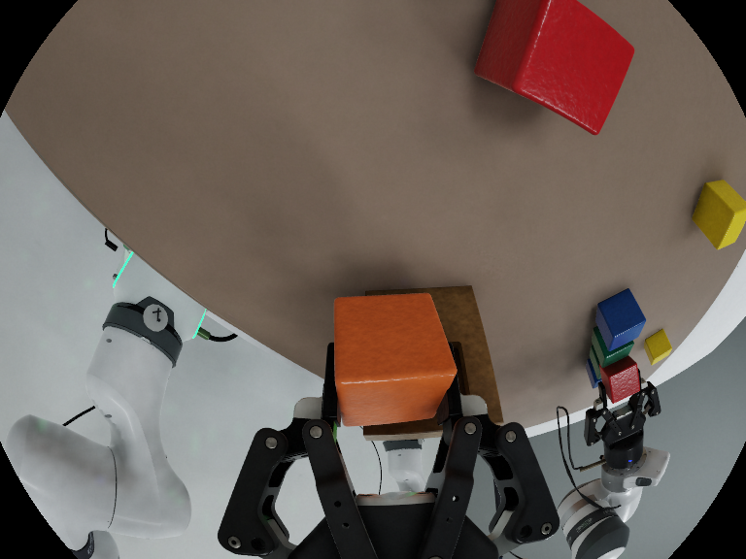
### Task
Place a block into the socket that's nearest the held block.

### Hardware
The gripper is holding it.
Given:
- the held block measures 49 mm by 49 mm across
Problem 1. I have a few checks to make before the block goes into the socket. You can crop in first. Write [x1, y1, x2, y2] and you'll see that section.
[280, 260, 550, 530]
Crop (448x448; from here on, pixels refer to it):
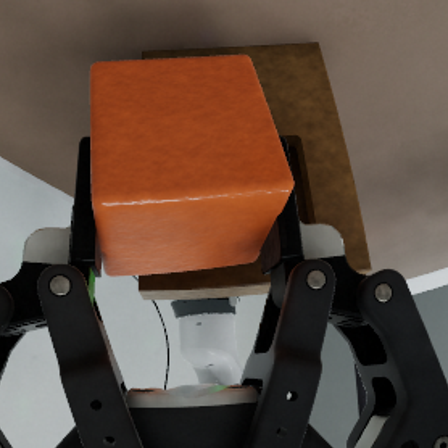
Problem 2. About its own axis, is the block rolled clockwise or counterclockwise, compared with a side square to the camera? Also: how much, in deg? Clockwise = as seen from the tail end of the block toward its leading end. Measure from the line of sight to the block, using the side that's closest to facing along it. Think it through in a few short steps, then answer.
Across its leading end, its midline runs from x=101, y=213 to x=241, y=201
Square to the camera, that would run from x=103, y=199 to x=243, y=215
So it's rolled about 13° counterclockwise
=> 13° counterclockwise
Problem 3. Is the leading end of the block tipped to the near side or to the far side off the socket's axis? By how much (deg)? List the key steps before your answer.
Leading end at x=173, y=208
30 mm back along its center line: x=179, y=158
If it were straight, that would be at x=169, y=172
The difference has a component of 15.9 px to the far side
At about 3.12 px/mm, that's 15.9 / 3.12 = 5.1 mm
Its tail end leans asin(5.1 / 30) = 10° that way, so its leading end points to the near side
=> 10° to the near side
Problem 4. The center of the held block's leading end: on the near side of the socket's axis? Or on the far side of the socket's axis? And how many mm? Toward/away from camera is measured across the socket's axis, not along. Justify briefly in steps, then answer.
Leading end at x=173, y=208, socket at x=250, y=192
Gap along the axis ≈ 27.1 mm
Pushed straight in, it lands at x=175, y=231
Its miss has a component of 46.7 px to the near side
Scale that way ≈ 2.31 px/mm
Offset = 46.7 / 2.31 = 20.2 mm
=> 20.2 mm to the near side
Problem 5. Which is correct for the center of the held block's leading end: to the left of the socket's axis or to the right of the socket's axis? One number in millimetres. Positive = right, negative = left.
-27.7
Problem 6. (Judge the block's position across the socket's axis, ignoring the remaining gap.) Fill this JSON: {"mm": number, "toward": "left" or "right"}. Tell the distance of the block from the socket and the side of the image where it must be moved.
{"mm": 27.7, "toward": "right"}
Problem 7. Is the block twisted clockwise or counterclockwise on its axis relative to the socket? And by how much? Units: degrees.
6° counterclockwise
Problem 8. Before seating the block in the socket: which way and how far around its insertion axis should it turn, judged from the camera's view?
clockwise 6°
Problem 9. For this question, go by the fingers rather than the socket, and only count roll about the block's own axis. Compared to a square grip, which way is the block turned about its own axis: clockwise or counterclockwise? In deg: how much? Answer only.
5° counterclockwise
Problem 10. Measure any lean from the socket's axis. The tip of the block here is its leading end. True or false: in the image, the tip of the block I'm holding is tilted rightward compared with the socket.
False
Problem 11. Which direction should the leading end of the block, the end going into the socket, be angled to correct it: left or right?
right
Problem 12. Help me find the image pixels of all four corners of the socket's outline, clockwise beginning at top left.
x=185, y=141, x=300, y=134, x=319, y=244, x=190, y=255
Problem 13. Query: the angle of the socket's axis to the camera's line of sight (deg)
23
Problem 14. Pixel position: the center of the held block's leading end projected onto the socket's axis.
x=258, y=164
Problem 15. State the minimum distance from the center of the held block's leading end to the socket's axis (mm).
34.3
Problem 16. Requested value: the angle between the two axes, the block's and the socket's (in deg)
11
